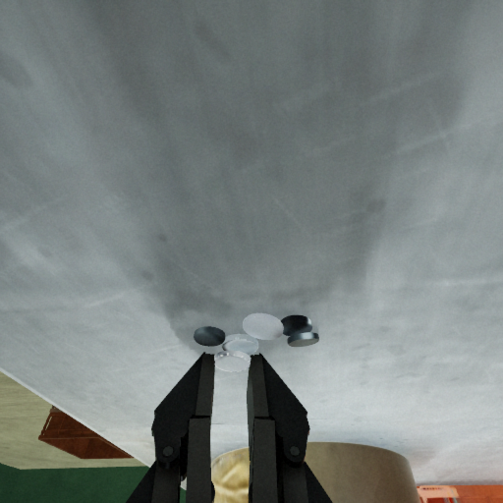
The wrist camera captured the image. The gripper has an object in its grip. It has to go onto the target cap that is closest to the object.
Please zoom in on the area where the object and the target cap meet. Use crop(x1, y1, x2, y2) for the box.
crop(170, 310, 270, 410)
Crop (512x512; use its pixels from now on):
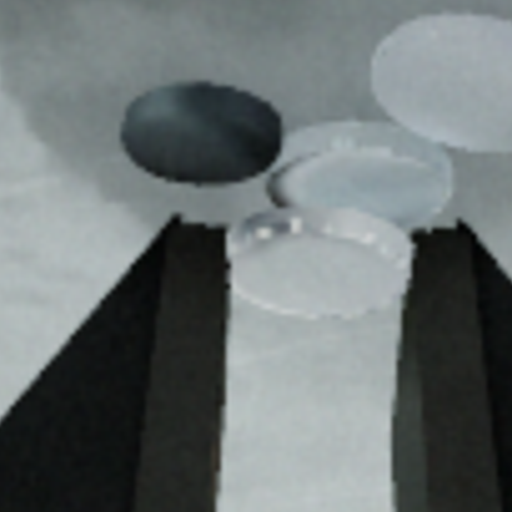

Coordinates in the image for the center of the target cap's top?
[358, 194]

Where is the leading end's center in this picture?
[319, 251]

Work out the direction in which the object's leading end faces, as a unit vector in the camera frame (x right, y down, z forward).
[0.03, -0.71, 0.70]

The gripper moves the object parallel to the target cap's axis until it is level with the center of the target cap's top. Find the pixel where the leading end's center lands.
[322, 201]

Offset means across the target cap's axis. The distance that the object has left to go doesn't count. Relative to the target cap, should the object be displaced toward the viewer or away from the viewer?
Toward the viewer

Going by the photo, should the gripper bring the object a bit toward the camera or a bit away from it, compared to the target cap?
A bit toward the camera, 1.8 mm.

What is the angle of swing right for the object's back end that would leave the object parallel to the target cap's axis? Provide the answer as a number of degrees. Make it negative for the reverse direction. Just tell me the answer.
+1

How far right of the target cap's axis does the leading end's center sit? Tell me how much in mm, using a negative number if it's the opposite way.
-3.6

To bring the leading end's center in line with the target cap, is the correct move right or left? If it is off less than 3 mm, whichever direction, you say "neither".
Right

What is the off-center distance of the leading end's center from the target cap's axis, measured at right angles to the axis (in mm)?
4.1 mm
